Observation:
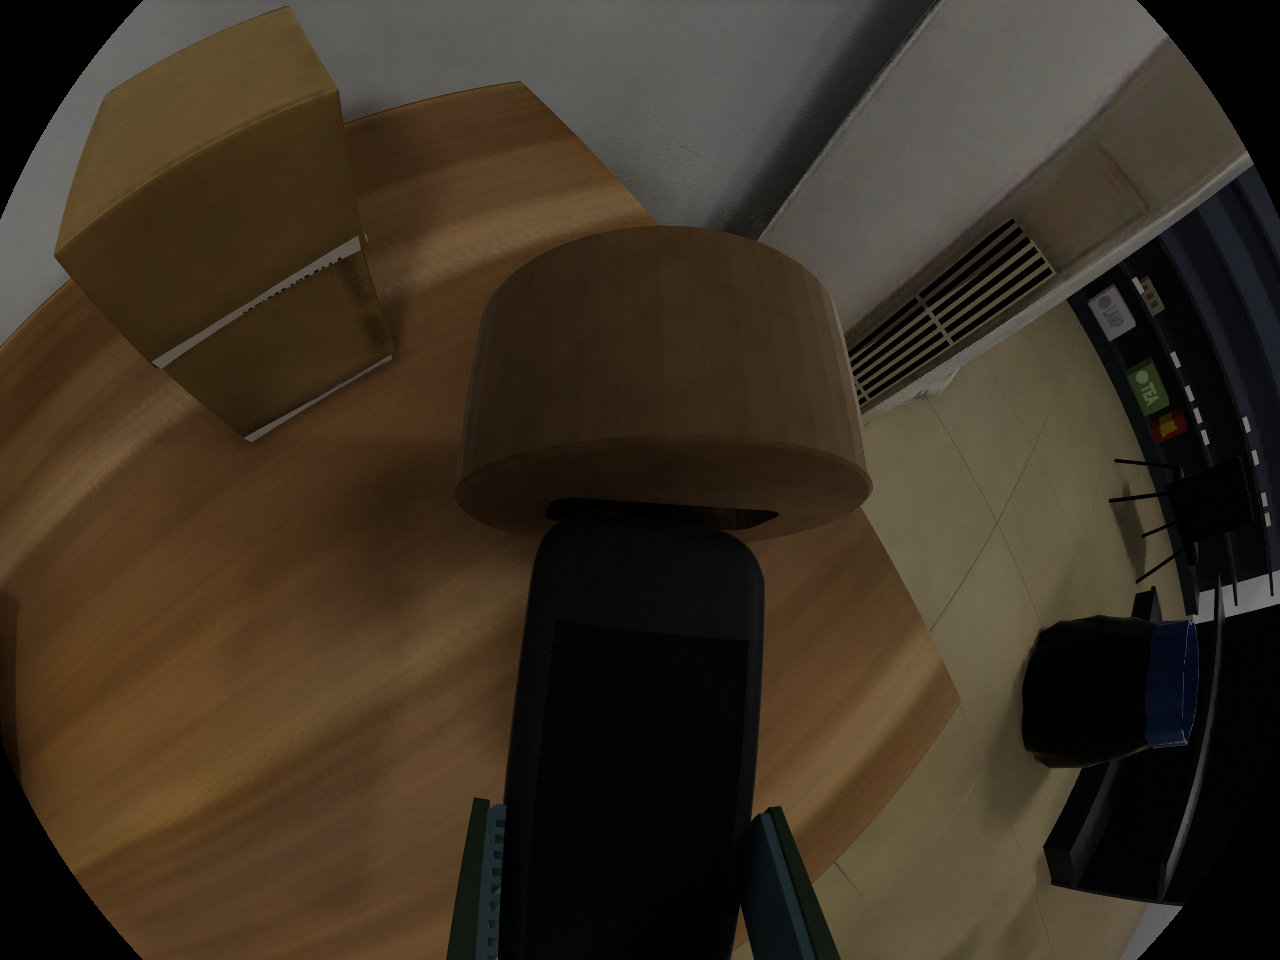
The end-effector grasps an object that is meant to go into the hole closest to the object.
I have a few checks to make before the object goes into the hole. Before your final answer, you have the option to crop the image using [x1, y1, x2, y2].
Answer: [250, 300, 910, 960]
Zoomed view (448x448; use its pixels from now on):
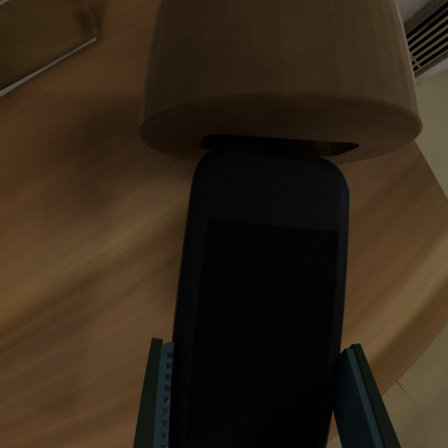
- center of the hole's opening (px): [281, 147]

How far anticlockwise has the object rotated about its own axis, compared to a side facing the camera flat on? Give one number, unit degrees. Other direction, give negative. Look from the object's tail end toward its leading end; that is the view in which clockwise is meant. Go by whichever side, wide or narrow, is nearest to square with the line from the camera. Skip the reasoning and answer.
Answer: -14
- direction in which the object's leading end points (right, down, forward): [0.09, -0.91, 0.41]
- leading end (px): [273, 154]
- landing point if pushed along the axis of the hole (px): [273, 147]
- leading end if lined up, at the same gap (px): [281, 154]

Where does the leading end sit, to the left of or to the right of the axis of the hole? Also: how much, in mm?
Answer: left, 3.0 mm

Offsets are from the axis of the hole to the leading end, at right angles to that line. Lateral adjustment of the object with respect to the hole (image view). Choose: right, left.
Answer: Right

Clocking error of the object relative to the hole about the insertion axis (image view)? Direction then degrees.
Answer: CCW 3 deg

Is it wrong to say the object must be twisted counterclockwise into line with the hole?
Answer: Yes
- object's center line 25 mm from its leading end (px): [268, 215]
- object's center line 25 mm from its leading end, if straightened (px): [274, 216]

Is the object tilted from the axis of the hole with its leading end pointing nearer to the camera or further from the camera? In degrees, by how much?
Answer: further, 7°

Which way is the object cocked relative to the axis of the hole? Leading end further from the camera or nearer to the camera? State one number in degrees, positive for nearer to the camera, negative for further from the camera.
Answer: -7
